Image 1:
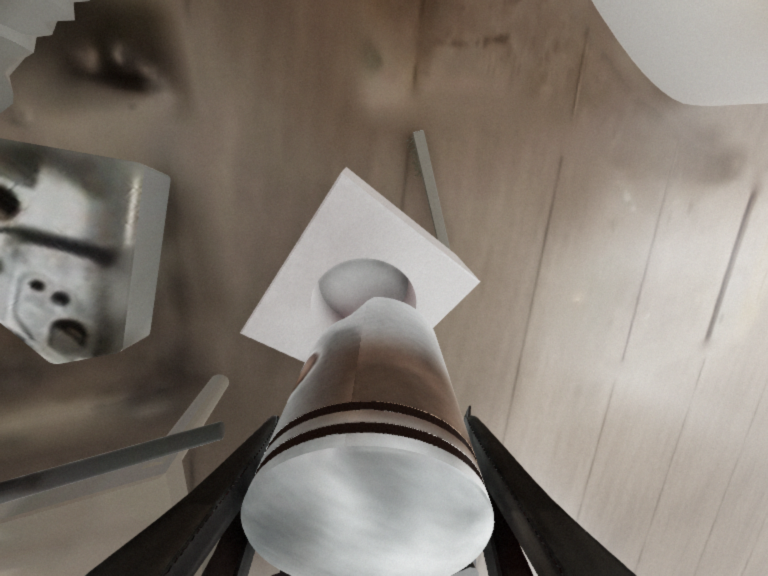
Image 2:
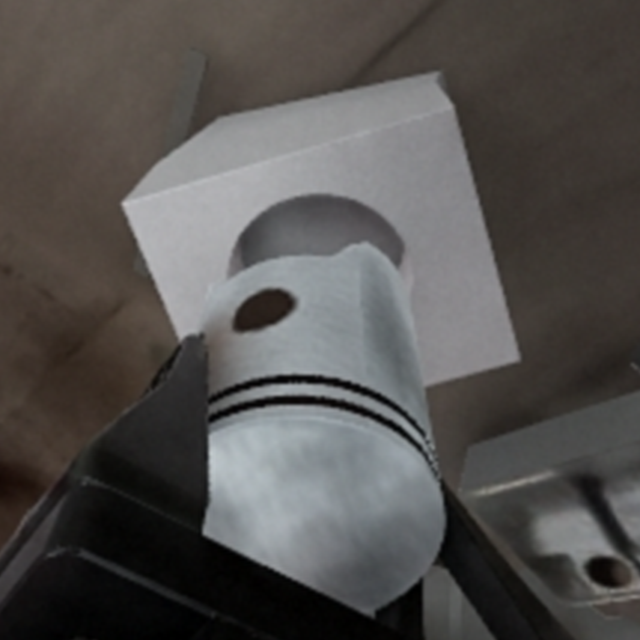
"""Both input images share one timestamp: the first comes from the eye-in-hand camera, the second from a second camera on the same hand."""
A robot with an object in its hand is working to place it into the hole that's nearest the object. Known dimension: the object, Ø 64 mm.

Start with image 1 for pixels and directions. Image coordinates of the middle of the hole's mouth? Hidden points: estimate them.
(364, 307)
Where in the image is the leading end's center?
(376, 351)
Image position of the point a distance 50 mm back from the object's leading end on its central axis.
(372, 441)
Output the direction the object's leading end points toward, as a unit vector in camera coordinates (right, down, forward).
[0.01, -0.38, 0.92]
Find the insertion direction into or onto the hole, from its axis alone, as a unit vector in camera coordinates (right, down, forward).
[-0.08, -0.48, 0.88]
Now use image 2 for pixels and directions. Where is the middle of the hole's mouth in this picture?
(320, 281)
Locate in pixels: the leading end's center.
(308, 315)
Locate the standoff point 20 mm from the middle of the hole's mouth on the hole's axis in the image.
(318, 308)
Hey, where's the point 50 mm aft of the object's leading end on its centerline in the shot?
(301, 440)
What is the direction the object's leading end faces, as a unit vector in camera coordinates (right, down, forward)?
[-0.03, -0.41, 0.91]
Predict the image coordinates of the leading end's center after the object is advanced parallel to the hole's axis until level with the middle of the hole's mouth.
(312, 264)
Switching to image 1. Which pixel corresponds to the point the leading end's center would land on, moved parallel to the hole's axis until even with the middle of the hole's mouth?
(373, 312)
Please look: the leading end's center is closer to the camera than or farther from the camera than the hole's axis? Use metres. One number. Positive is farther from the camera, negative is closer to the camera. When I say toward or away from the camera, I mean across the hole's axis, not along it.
+0.0042
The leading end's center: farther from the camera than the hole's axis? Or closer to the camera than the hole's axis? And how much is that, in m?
farther, 0.0042 m
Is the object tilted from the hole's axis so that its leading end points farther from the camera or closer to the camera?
farther
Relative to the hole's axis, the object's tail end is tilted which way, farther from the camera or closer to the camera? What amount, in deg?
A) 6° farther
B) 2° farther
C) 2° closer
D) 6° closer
D
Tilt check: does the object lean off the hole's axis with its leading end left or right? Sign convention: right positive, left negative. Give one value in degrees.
+5
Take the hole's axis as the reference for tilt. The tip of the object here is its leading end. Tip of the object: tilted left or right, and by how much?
Right by 5°
